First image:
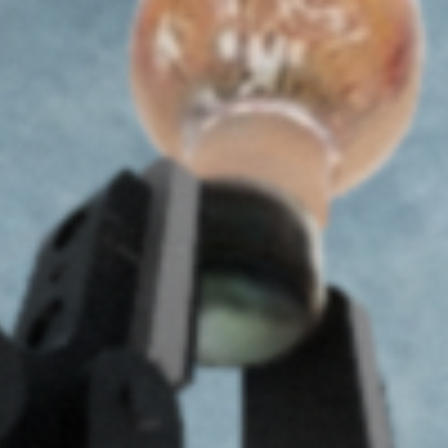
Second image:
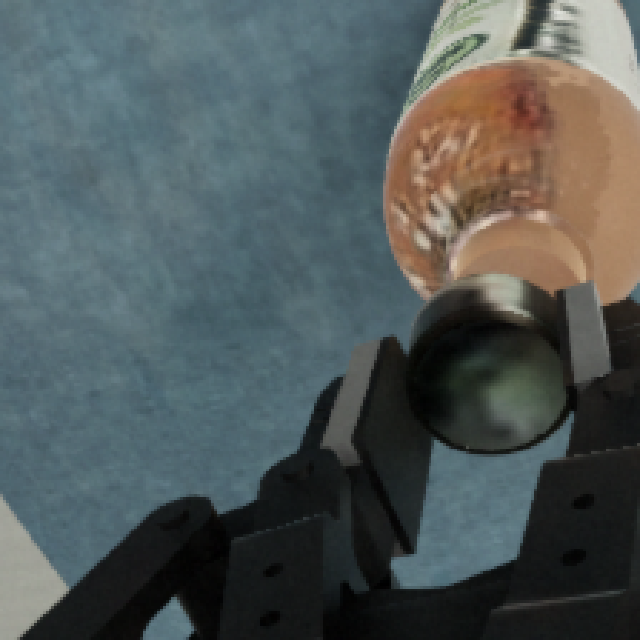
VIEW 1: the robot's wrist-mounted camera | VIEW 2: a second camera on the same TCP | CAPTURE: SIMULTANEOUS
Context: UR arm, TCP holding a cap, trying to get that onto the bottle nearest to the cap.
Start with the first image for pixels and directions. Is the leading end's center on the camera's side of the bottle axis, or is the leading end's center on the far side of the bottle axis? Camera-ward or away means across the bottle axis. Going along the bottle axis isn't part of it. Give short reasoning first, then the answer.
The first image: leading end at (228,241), bottle at (253,208)
The second image: leading end at (492,346), bottle at (517,308)
Let g be the gap along the axis, d the offset away from the first image's camera, and s the offset to the right in the first image
s ≈ -3.4 mm
In the first image it looks 5.8 mm out along the axis: 0.68 g + 0.73 d + 0.01 s = 5.8
In the second image it looks -4.1 mm across the axis (right is positive): 0.86 d + 0.51 s = -4.1
Solving: g = 11.5 mm, d = -2.8 mm
Answer: Camera's side
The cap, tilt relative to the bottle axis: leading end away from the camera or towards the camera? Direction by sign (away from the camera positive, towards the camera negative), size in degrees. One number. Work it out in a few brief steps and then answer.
If it were straight, the cap would be seen about 46° from end-on
It's seen about 47° from end-on
Its tail end leans 47 - 46 = 1° away from the camera, so its leading end points towards the camera
Answer: -1
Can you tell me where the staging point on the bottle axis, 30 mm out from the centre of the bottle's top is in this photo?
(233,349)
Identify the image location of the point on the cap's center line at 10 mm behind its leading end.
(225,290)
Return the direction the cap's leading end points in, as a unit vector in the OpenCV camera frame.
[0.01, -0.59, 0.80]
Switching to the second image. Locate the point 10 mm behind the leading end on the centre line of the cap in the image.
(493,375)
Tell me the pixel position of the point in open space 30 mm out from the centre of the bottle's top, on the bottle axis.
(512,401)
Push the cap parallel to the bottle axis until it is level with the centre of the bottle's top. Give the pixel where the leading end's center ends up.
(495,313)
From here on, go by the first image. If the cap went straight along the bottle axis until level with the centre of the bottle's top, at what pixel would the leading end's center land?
(236,194)
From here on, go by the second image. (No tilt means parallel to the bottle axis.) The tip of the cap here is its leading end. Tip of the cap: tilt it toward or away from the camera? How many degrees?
Toward, 3°
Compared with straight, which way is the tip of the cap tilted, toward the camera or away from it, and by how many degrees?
Away from the camera, 3°
